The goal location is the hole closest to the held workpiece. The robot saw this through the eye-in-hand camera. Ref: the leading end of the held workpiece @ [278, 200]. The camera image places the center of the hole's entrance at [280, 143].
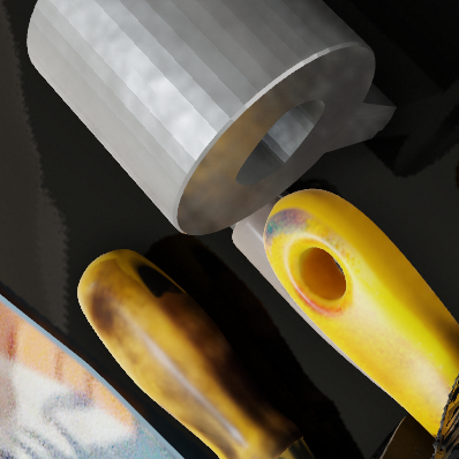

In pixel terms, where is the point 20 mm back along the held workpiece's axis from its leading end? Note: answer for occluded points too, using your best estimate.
[353, 282]
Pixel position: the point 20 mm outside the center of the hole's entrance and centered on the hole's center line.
[355, 221]
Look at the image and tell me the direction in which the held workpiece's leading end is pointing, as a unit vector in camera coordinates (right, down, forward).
[-0.68, -0.68, 0.29]
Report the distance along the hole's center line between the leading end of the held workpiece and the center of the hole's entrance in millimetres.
7 mm
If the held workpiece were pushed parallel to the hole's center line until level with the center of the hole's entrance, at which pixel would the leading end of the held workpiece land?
[254, 174]
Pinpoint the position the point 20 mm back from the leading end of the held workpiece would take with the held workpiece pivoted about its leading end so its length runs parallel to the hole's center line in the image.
[353, 281]
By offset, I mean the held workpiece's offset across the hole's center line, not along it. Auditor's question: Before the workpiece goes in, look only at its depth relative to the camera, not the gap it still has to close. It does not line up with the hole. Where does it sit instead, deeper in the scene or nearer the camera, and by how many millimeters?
Deeper in the scene, 3 mm
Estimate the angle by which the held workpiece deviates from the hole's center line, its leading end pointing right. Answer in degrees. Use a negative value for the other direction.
0
